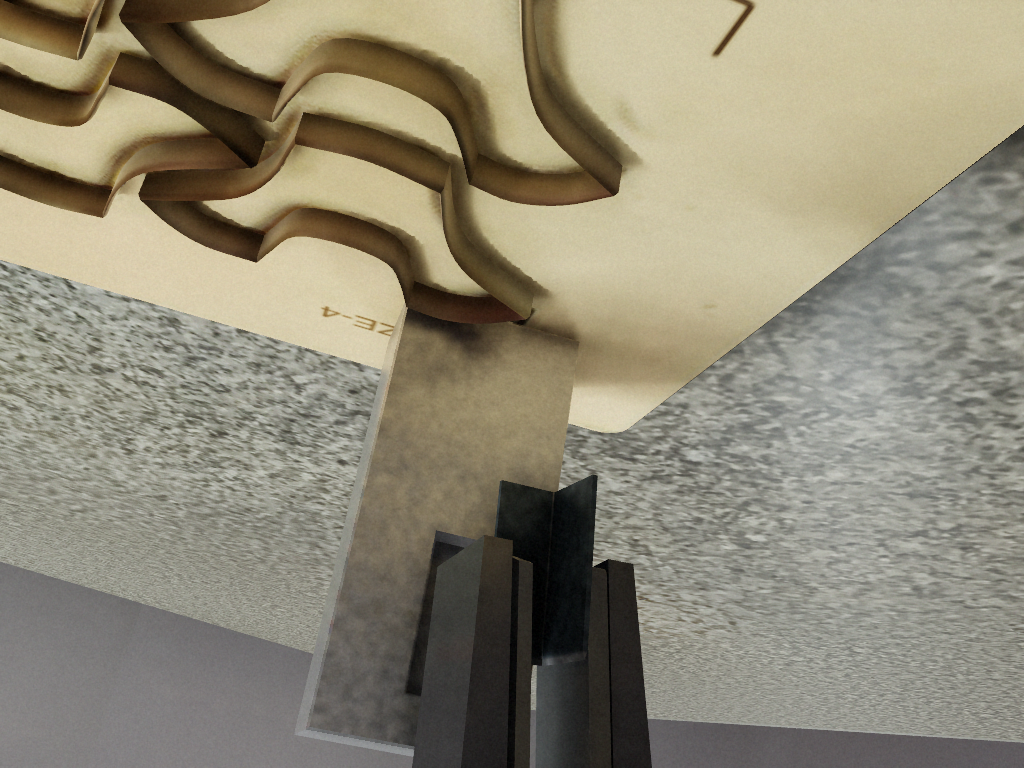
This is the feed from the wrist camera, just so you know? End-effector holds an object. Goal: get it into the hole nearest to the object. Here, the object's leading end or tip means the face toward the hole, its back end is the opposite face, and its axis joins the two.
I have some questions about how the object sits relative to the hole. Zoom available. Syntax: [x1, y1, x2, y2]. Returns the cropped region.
[320, 390, 680, 750]
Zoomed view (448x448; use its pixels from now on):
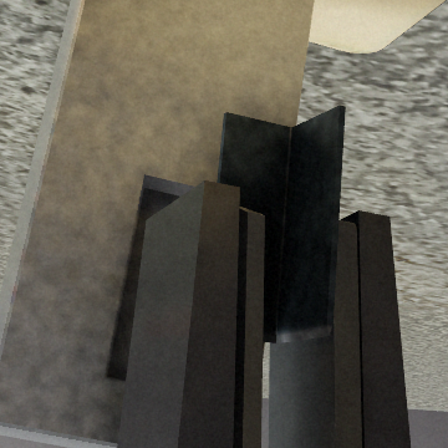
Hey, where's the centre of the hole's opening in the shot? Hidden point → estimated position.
(169, 281)
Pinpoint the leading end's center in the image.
(250, 226)
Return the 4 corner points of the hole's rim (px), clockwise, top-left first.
(144, 174), (228, 194), (195, 395), (104, 377)
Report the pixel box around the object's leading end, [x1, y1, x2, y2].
[201, 113, 294, 344]
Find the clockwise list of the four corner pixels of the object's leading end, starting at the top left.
(223, 113), (294, 130), (278, 344), (201, 332)
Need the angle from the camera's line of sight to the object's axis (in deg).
28 degrees
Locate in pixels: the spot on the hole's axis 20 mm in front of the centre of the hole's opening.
(206, 258)
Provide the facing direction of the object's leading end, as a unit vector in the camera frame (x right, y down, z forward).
[-0.44, 0.32, 0.84]
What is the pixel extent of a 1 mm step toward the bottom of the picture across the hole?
7.3
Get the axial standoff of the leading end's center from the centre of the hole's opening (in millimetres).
34.9 mm
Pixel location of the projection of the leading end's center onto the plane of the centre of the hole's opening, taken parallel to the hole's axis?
(177, 273)
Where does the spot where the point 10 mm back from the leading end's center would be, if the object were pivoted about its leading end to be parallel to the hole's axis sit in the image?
(278, 208)
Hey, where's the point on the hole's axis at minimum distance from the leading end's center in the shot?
(241, 236)
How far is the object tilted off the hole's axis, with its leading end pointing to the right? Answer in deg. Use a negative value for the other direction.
-9
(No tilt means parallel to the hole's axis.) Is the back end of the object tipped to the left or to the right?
right
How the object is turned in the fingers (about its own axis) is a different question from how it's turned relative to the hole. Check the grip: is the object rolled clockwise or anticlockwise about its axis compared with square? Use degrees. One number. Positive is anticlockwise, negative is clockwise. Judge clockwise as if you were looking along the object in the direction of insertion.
-1
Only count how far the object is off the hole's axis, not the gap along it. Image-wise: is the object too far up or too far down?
Too far up
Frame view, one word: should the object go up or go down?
down
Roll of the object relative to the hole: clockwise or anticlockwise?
Anticlockwise
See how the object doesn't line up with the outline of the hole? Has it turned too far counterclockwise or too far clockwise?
counterclockwise
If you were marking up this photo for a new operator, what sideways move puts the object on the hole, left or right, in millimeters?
Left, 1.1 mm
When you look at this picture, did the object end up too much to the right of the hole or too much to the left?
right
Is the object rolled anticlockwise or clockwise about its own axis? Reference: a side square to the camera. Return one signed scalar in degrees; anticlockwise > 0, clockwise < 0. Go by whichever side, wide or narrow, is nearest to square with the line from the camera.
-26
